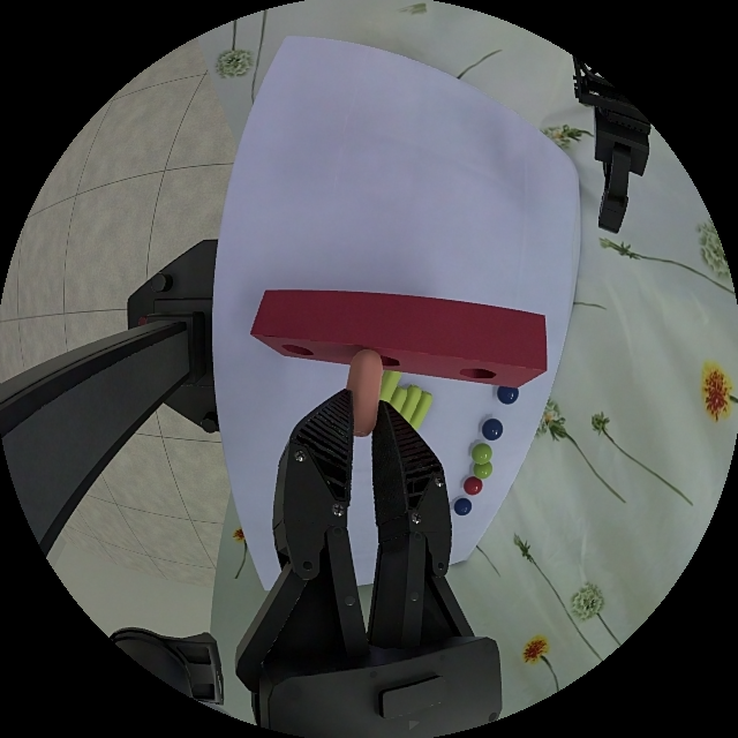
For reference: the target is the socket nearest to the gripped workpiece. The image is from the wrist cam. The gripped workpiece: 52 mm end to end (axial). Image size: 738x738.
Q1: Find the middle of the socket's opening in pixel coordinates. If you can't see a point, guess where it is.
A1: (381, 360)

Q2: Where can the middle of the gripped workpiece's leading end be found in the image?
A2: (368, 354)

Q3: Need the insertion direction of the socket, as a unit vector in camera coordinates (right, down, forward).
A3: [0.19, -0.96, 0.22]

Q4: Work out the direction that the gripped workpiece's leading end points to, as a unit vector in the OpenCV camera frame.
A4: [0.13, -0.85, 0.50]

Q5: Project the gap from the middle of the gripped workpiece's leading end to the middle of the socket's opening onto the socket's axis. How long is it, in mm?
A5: 1.8 mm

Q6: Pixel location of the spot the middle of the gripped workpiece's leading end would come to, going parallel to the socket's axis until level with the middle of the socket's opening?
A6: (369, 352)

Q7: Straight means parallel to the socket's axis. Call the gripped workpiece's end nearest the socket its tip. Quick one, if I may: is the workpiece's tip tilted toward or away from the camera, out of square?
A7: Away

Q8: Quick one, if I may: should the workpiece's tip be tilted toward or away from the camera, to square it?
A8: Toward

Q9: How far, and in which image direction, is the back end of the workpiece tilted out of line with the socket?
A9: 2° to the right

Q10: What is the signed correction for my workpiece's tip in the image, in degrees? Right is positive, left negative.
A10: 2°

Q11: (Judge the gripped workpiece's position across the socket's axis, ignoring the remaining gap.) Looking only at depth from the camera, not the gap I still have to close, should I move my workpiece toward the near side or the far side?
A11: Toward the far side.

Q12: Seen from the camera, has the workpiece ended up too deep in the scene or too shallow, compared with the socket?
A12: Too shallow

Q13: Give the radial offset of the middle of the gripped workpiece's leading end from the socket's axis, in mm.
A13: 17.5
